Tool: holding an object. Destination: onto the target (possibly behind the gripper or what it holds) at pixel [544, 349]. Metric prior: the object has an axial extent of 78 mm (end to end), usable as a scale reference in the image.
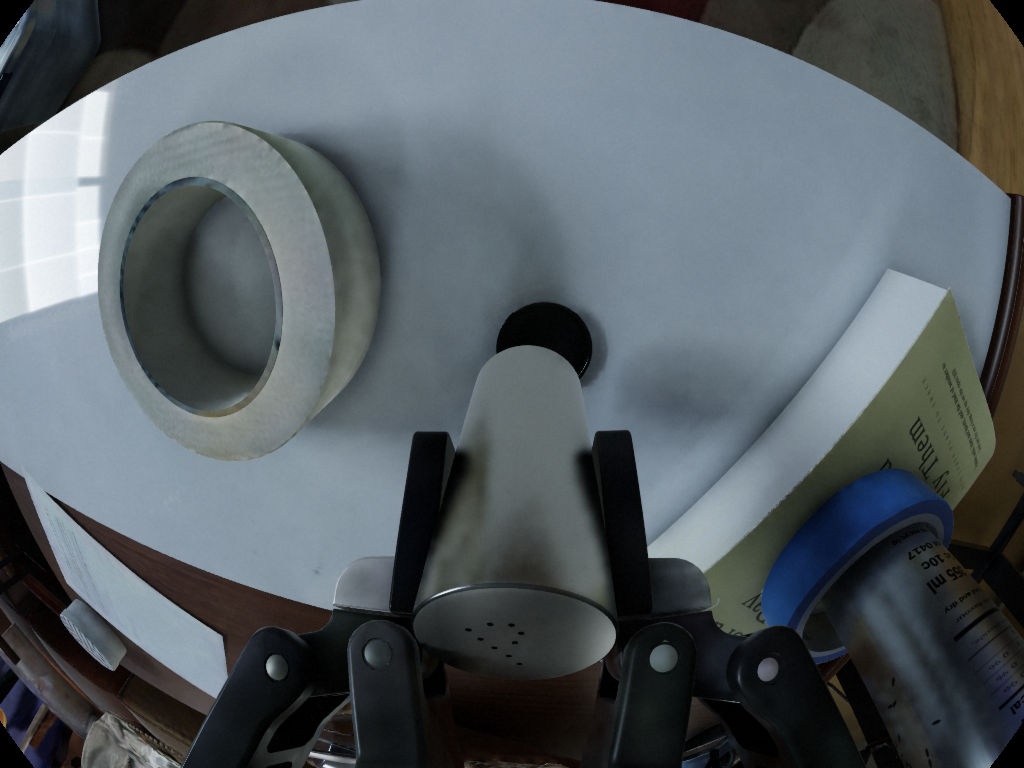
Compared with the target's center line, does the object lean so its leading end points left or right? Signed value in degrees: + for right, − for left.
0.8
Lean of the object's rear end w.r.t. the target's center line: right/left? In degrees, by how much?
0.8° left
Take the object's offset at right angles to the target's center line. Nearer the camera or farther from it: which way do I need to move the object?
Nearer the camera.
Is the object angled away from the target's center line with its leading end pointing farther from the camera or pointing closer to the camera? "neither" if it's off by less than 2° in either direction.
Closer
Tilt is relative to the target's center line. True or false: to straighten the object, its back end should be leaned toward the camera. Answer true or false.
true
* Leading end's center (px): (528, 395)
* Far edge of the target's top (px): (545, 395)
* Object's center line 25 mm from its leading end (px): (525, 444)
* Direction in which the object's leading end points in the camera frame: [0.06, -0.46, 0.89]
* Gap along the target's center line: 22.5 mm
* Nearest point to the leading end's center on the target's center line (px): (546, 371)
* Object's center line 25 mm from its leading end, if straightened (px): (526, 434)
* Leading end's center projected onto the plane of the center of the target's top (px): (528, 370)
